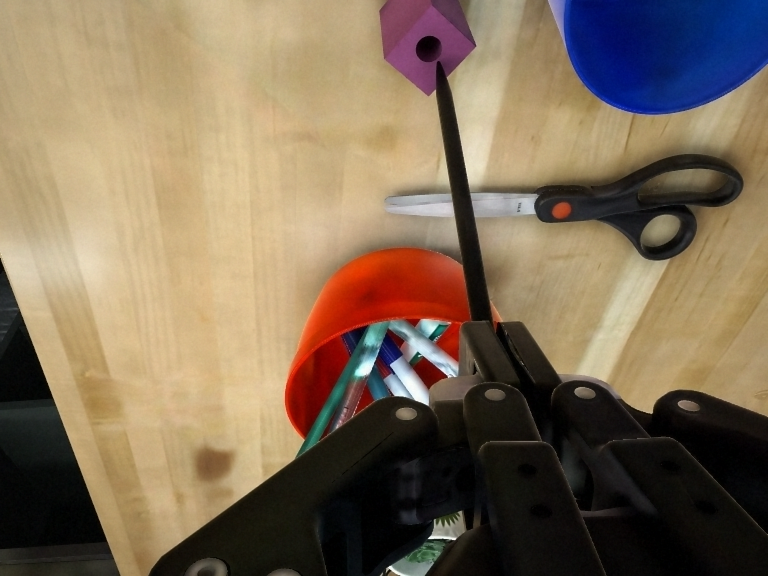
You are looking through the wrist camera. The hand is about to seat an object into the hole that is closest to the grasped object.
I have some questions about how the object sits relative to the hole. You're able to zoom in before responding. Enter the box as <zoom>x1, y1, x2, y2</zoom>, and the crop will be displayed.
<zoom>390, 20, 490, 120</zoom>
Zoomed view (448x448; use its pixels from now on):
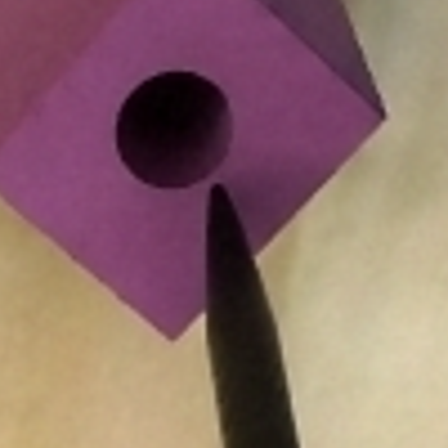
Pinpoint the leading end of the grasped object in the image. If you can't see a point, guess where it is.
(217, 191)
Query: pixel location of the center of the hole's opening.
(174, 130)
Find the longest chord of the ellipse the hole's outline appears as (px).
123
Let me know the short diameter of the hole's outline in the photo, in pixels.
114
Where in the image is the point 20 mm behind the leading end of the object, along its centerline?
(240, 329)
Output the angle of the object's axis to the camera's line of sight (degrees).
34
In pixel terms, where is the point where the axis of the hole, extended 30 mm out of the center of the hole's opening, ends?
(208, 274)
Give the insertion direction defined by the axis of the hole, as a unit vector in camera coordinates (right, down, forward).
[-0.04, -0.66, 0.75]
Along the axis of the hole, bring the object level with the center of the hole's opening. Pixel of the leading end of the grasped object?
(217, 189)
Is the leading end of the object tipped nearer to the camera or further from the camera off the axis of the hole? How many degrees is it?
11 degrees nearer
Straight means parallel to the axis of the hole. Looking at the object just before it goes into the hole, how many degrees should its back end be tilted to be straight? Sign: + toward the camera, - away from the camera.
+11°
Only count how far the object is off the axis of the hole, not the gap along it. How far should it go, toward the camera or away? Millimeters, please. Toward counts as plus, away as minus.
+6.2 mm
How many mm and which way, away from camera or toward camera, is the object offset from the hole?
6.2 mm away from the camera.
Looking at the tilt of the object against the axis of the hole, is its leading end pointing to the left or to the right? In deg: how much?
3 degrees right
